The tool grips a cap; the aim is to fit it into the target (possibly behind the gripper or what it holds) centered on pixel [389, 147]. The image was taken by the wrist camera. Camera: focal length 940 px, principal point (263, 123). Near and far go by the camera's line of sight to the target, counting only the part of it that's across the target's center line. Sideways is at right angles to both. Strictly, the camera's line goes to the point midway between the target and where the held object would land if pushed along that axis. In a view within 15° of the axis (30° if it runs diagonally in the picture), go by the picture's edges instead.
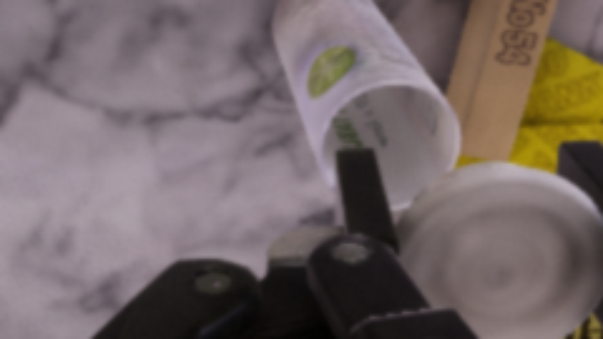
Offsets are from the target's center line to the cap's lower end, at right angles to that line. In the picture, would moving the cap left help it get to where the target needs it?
Yes
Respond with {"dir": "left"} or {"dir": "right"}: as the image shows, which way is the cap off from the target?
{"dir": "right"}
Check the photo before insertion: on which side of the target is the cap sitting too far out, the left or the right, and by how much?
The right, 7 mm
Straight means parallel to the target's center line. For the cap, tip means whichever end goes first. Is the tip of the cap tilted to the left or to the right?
The tip is tilted to the right.
